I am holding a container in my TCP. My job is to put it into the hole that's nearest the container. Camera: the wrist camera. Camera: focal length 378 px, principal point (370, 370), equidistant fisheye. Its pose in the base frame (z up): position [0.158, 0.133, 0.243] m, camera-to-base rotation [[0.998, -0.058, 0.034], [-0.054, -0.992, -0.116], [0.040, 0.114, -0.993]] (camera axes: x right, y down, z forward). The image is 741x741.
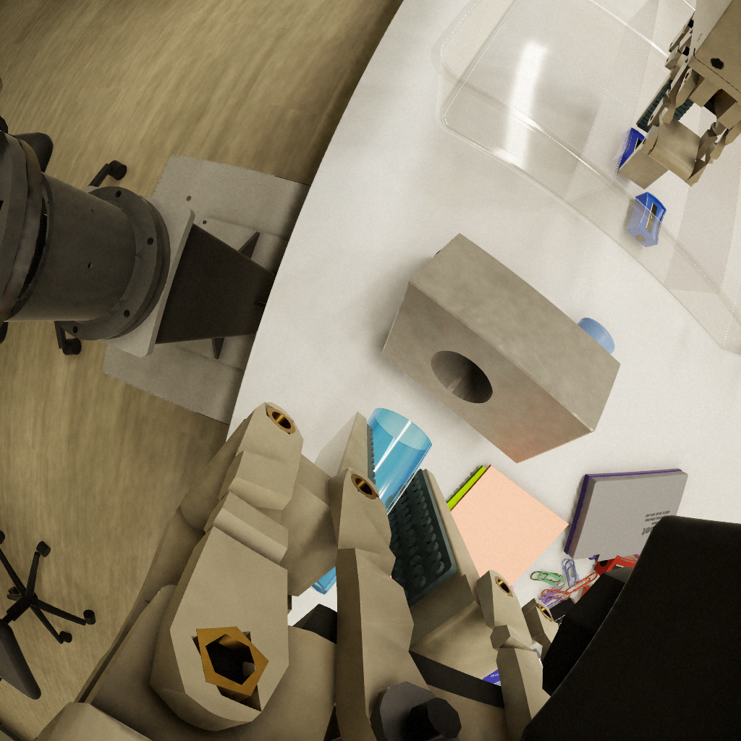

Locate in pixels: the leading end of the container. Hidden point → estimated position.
(401, 430)
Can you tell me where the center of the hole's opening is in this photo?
(460, 378)
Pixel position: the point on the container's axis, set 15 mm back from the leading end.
(379, 463)
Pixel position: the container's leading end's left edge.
(372, 410)
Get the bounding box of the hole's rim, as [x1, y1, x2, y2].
[431, 350, 492, 403]
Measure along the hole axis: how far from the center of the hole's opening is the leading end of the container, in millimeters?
32.4 mm
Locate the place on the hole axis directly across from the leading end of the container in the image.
(413, 439)
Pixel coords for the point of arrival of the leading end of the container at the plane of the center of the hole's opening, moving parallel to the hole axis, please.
(449, 370)
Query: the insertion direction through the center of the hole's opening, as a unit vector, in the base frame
[0.68, 0.59, -0.44]
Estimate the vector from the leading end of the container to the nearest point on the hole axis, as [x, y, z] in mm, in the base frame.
[3.9, -3.0, 2.1]
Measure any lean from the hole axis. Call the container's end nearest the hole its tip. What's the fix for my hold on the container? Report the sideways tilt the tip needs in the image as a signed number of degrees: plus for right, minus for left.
5.0°
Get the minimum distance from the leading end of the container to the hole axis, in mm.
5.3 mm
